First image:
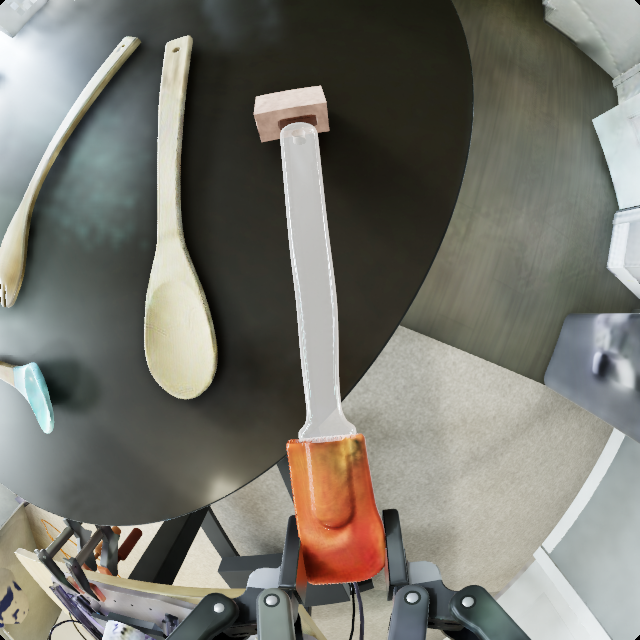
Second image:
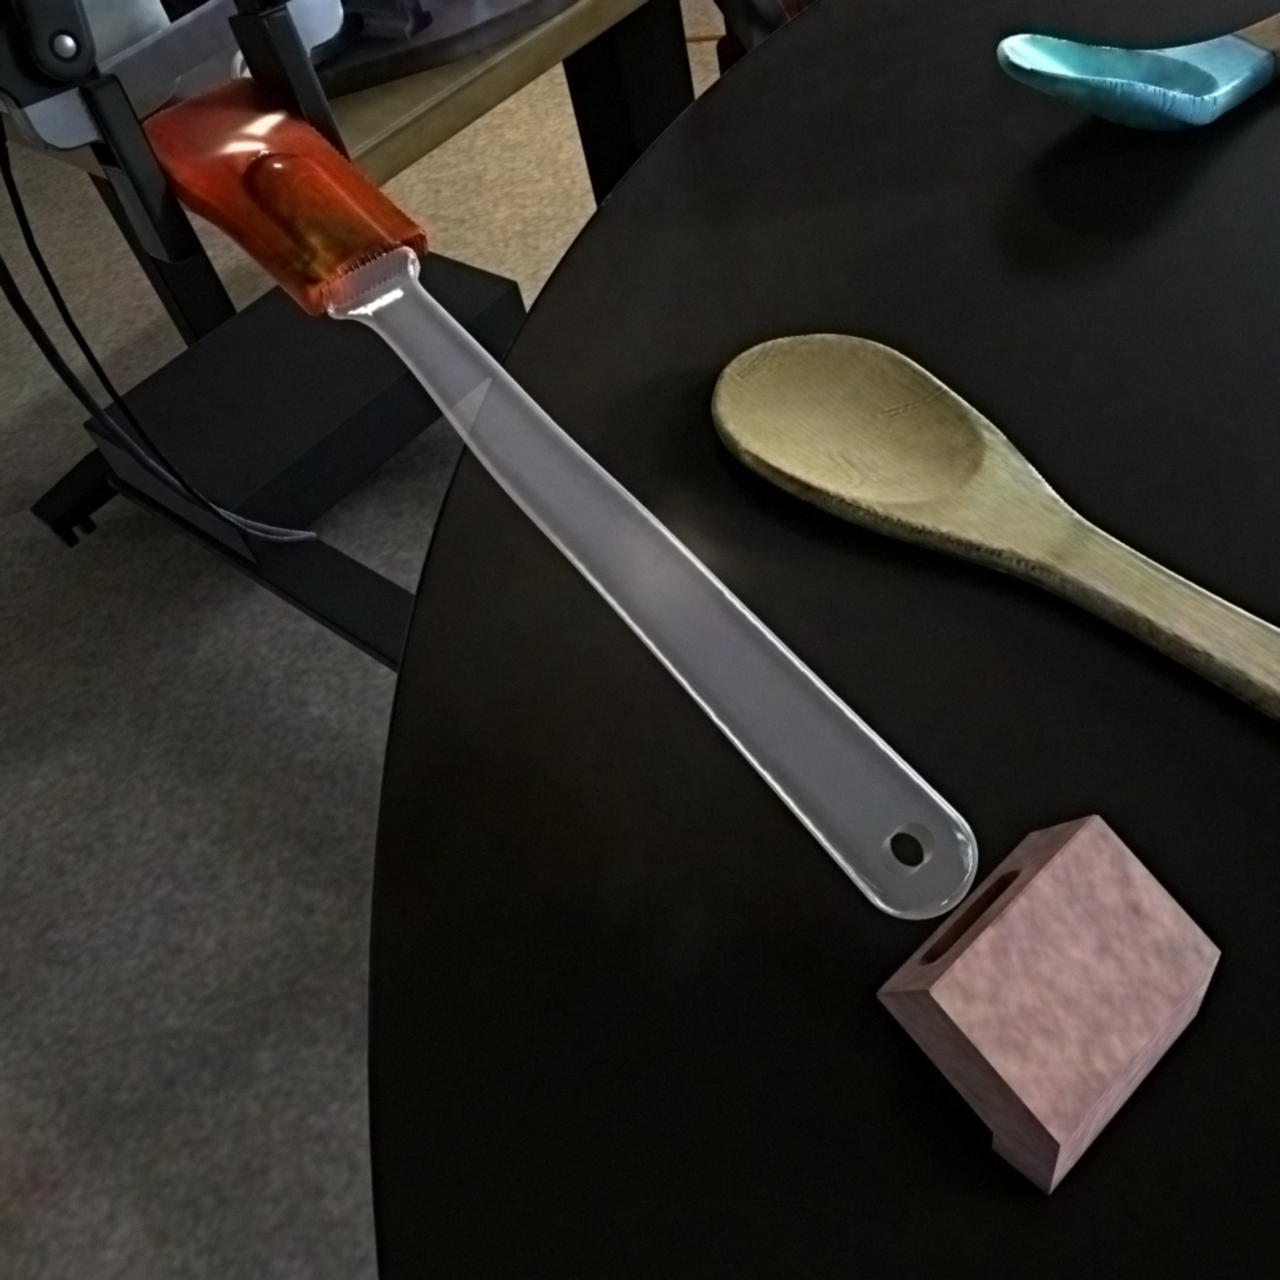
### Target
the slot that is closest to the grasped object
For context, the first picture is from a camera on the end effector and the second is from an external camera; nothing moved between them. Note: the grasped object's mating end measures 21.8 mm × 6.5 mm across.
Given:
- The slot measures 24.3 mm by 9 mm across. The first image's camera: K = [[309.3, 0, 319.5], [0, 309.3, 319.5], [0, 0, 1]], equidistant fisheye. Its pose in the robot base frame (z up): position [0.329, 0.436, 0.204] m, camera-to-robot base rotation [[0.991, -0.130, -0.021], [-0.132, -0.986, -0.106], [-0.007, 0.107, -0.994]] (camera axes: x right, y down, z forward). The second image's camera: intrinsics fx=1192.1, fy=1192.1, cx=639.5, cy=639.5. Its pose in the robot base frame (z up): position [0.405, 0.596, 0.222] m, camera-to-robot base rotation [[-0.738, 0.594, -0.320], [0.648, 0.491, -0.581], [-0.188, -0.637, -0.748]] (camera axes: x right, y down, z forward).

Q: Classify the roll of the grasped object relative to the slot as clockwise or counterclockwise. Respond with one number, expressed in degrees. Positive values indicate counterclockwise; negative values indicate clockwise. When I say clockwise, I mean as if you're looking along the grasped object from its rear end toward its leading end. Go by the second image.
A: -3

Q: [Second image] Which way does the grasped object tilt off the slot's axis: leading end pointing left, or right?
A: Right

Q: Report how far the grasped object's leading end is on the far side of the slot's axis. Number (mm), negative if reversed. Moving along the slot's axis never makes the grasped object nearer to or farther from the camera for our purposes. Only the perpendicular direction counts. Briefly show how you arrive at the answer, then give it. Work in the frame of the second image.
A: The second image: leading end at [959, 902], slot at [969, 916]
The first image: leading end at [297, 124], slot at [297, 122]
Let g be the gap along the axis, d the offset away from the second image's camera, and s the offset to the right in the second image
s ≈ 0.2 mm
In the second image it looks 2.8 mm out along the axis: 0.97 g + 0.24 d = 2.8
In the first image it looks 1.3 mm out along the axis: 0.46 g + 0.83 d - 0.32 s = 1.3
Solving: g = 2.9 mm, d = 0.1 mm
Final answer: 0.1

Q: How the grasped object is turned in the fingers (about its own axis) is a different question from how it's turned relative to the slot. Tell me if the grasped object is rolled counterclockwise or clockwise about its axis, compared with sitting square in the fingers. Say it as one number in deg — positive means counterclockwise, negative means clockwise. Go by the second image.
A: -5

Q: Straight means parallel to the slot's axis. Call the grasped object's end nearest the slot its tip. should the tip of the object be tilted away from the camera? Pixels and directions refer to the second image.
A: yes

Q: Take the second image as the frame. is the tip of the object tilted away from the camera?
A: no

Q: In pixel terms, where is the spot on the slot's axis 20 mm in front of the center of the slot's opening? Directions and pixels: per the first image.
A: [299, 138]

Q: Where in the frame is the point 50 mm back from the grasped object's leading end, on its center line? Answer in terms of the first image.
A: [304, 184]

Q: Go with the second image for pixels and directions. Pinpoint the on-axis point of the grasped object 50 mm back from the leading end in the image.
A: [755, 692]

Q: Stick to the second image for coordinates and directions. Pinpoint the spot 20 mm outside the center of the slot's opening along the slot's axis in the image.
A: [890, 825]

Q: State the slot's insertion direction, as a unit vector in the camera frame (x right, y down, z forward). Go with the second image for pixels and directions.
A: [0.65, 0.75, -0.10]

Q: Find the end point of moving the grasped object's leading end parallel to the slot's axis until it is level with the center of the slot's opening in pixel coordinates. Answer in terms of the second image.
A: [970, 916]

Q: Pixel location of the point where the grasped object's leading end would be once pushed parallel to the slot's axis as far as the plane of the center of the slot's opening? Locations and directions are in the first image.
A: [297, 122]
